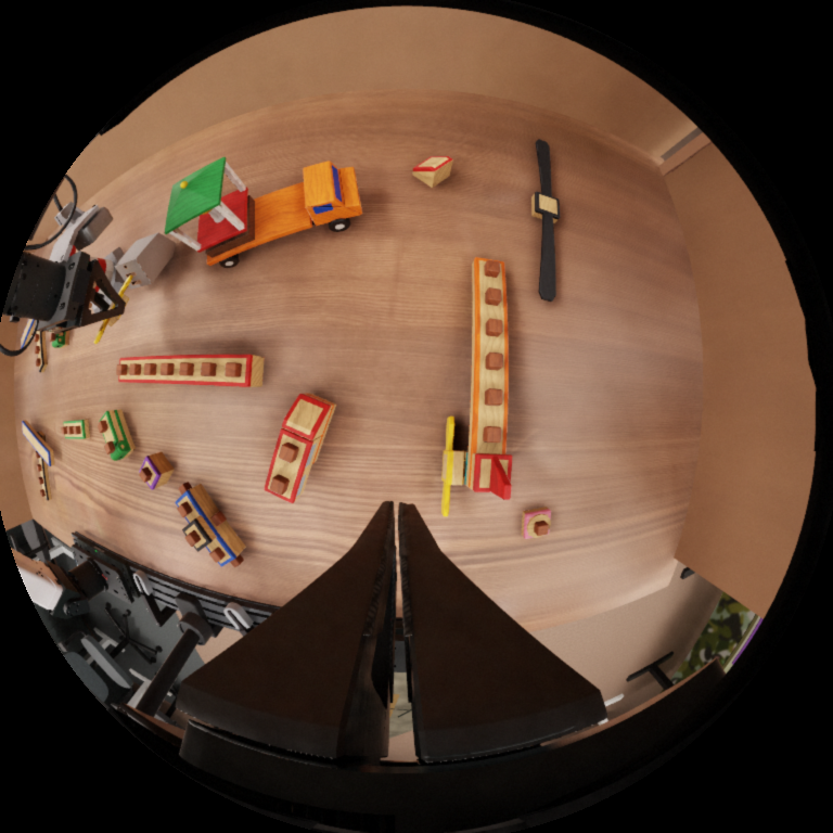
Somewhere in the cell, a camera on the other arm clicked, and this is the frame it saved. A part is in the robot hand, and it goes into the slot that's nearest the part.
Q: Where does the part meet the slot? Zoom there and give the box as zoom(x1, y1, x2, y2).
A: zoom(60, 230, 170, 340)
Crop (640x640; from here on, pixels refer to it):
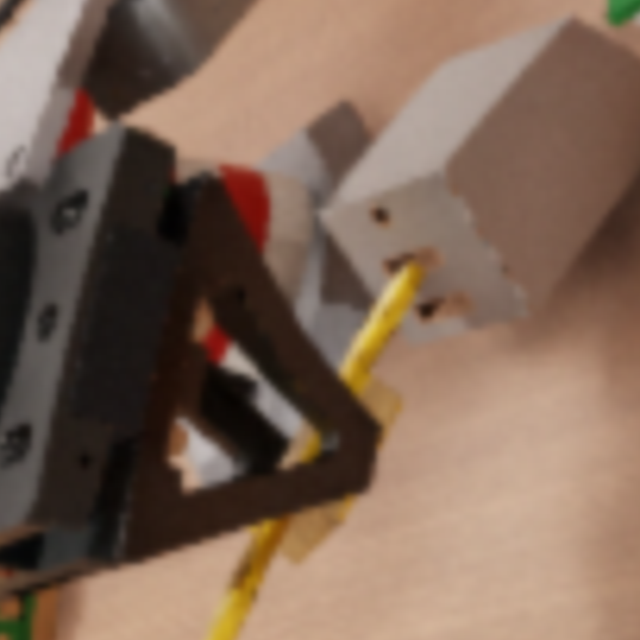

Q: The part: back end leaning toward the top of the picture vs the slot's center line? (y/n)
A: No

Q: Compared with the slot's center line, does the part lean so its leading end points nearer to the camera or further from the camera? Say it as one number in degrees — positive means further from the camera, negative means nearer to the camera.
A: 0

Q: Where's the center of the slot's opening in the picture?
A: [412, 263]

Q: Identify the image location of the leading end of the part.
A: [410, 276]

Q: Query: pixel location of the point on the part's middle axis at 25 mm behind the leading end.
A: [357, 365]

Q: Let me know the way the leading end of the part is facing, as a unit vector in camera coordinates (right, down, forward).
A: [0.02, -0.94, 0.34]

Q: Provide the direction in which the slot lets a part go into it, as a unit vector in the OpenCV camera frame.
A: [0.05, -0.91, 0.40]

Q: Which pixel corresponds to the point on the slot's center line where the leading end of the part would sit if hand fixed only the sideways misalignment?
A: [405, 272]

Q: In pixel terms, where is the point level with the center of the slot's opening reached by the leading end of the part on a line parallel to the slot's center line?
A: [417, 266]

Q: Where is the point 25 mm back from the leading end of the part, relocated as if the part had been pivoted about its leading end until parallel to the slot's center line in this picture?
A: [351, 360]
